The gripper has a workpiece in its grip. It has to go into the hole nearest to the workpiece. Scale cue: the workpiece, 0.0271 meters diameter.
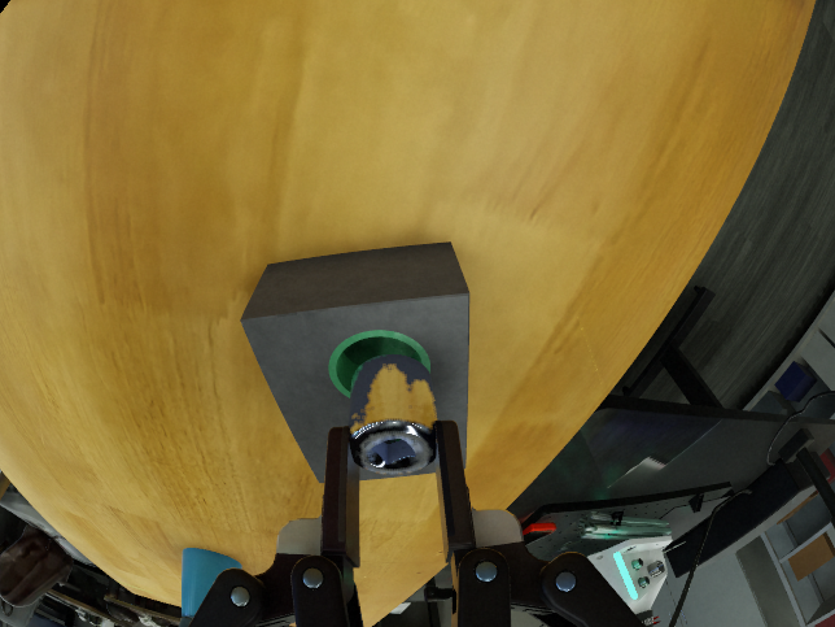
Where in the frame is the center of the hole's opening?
[379, 371]
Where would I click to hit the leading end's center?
[391, 384]
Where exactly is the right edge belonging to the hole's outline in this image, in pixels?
[423, 369]
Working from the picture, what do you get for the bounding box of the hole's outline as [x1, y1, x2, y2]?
[336, 336, 422, 400]
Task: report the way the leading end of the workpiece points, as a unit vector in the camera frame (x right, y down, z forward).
[-0.11, -0.63, 0.77]
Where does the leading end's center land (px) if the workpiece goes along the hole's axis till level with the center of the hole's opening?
[391, 367]
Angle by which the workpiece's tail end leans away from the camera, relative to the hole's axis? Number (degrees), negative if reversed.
0
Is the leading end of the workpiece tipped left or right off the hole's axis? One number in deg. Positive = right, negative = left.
1
